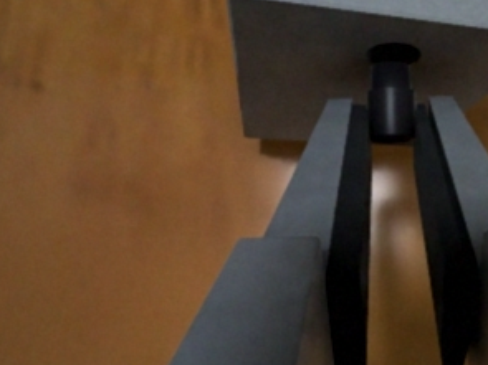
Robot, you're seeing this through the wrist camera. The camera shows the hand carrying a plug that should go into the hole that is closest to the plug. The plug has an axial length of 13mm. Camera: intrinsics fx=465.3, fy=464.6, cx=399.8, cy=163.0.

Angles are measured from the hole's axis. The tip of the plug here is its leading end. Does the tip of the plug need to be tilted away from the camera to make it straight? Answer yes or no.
yes
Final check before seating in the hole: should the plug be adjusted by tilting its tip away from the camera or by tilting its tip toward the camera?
It should be adjusted by tilting its tip 6° away from the camera.
